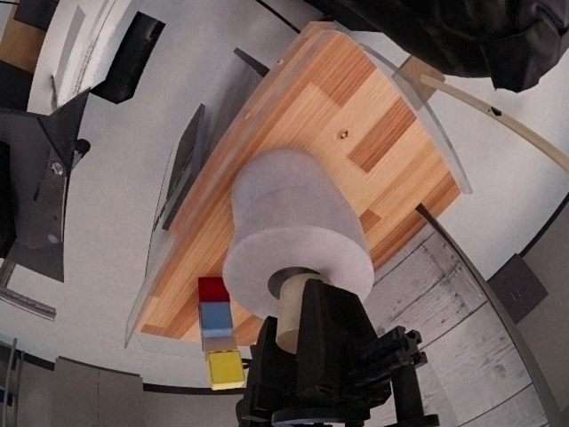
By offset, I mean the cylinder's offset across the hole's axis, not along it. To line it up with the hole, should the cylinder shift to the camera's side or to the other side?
the camera's side
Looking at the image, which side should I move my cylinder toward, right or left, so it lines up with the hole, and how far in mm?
Left, 5.4 mm
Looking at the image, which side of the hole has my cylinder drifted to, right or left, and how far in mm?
Right, 5.4 mm
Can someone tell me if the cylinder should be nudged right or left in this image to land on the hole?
It should be nudged left.
